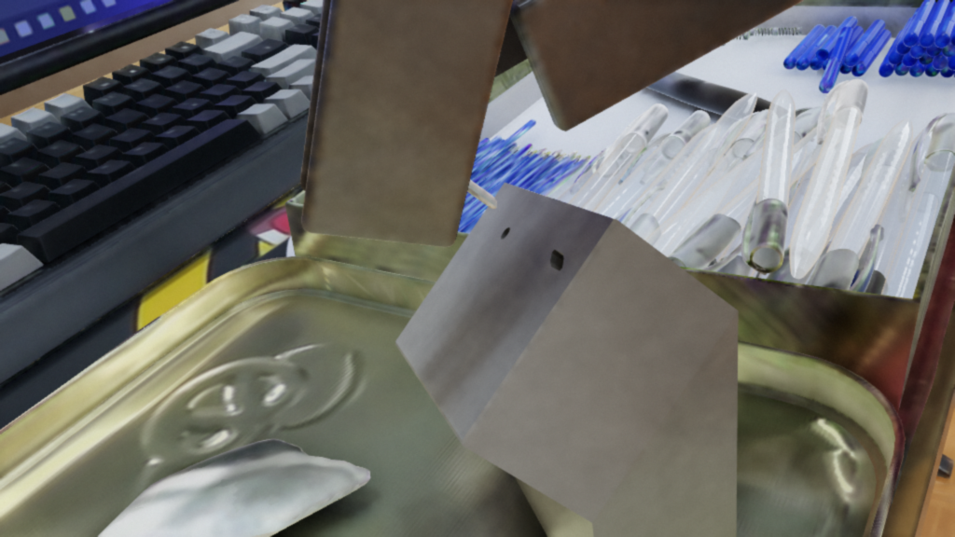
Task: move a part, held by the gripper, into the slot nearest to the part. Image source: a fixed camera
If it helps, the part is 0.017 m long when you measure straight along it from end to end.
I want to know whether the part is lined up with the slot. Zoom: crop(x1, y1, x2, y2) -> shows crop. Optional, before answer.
crop(430, 140, 610, 320)
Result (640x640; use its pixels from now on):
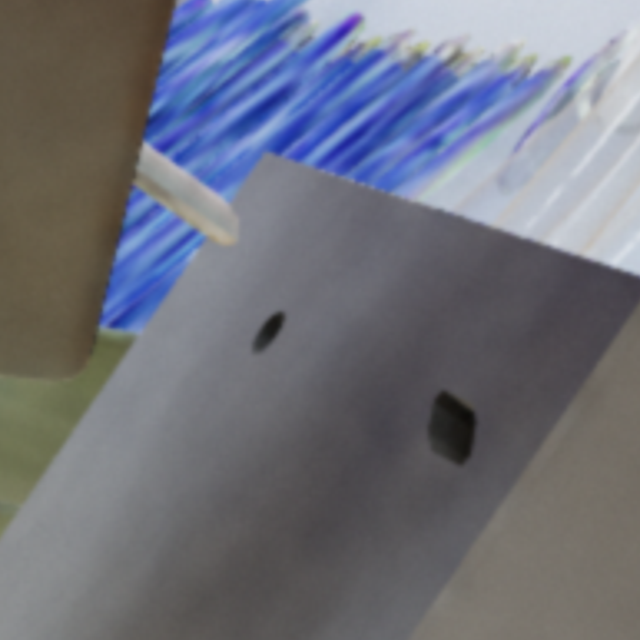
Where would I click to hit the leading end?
(231, 229)
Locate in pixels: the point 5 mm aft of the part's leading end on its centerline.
(153, 174)
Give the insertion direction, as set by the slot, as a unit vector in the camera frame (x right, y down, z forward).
[0.78, 0.53, 0.33]
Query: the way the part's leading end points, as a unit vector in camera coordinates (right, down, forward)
[0.78, 0.53, 0.32]
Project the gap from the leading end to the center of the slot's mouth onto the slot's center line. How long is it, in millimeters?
16.3 mm
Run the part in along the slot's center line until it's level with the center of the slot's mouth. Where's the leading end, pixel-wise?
(471, 401)
